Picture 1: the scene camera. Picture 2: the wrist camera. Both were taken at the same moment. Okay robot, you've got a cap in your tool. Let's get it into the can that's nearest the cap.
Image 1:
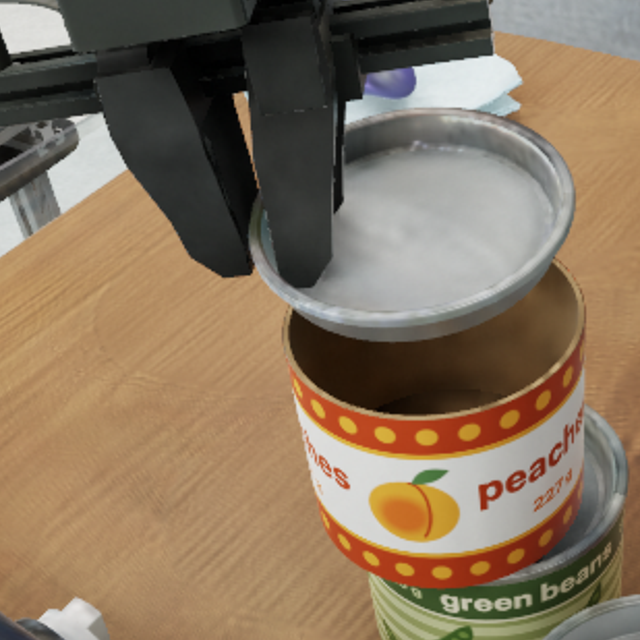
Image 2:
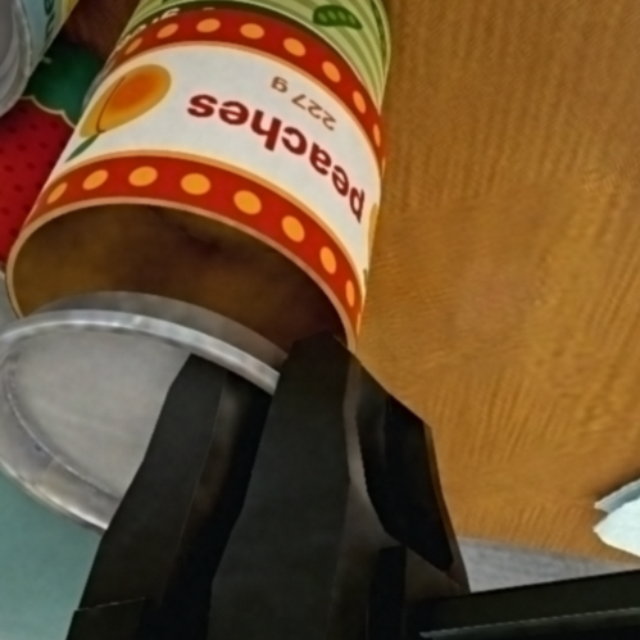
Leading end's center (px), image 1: [412, 238]
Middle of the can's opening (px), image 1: [430, 315]
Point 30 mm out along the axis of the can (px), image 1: [418, 198]
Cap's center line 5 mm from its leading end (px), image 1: [409, 220]
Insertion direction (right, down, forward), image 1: [0.14, 0.72, 0.68]
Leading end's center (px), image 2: [172, 419]
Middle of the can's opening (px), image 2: [180, 329]
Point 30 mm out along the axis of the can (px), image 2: [130, 472]
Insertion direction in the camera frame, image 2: [0.18, -0.78, 0.60]
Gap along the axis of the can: 18.5 mm
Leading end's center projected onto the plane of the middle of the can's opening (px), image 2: [199, 335]
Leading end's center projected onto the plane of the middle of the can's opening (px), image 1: [420, 308]

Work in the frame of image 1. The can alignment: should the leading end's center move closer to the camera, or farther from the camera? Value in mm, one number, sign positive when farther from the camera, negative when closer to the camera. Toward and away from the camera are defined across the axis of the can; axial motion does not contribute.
-3.2

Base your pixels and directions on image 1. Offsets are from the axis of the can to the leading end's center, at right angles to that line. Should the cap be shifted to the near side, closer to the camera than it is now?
Yes

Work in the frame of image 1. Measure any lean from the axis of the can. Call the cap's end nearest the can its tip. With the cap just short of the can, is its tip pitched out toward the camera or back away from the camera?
Back away from the camera

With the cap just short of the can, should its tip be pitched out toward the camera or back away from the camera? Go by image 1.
Out toward the camera

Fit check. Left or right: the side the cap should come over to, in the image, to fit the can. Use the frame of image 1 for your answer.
Right

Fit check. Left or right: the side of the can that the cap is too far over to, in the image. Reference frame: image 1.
Left

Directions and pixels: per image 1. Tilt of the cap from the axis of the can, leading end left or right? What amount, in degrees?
Right, 2°

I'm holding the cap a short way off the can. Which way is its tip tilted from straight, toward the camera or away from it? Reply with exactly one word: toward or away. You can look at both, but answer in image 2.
away

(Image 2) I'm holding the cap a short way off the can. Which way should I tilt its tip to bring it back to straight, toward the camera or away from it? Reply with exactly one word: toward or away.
toward

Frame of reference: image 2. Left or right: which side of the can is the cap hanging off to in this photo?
right
